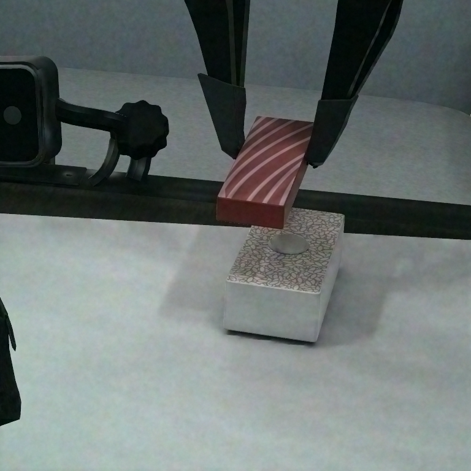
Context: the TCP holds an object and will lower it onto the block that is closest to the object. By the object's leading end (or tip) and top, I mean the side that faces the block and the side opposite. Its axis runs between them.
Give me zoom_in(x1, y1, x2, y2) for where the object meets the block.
zoom_in(180, 90, 350, 260)
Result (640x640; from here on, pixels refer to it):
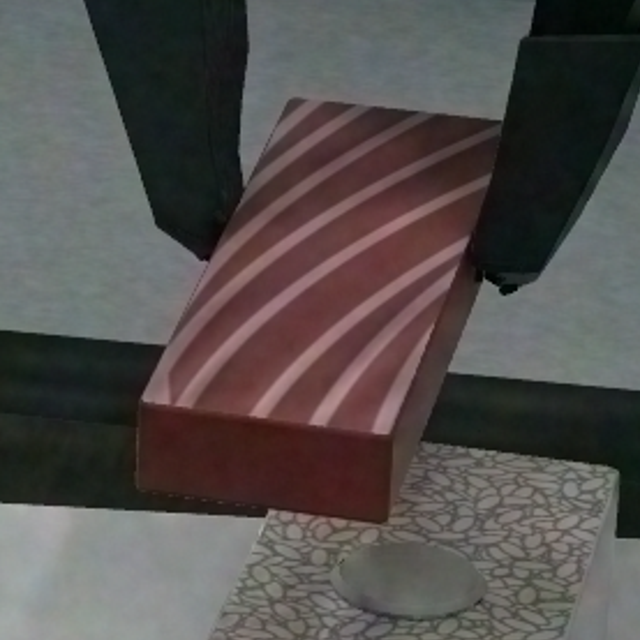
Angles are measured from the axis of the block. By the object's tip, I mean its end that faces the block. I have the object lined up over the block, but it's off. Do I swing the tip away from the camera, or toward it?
Toward the camera.
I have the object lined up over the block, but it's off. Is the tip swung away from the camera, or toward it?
Away from the camera.
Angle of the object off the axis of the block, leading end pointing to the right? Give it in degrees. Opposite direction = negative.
0.7
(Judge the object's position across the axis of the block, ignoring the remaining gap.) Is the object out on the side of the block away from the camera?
No
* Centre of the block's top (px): [409, 573]
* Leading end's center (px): [332, 344]
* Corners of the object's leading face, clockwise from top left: [282, 178], [514, 205], [387, 527], [131, 496]
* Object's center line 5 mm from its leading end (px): [334, 298]
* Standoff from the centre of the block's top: 25.9 mm
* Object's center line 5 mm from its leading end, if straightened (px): [335, 298]
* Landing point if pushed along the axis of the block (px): [316, 576]
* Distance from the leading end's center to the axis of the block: 9.6 mm
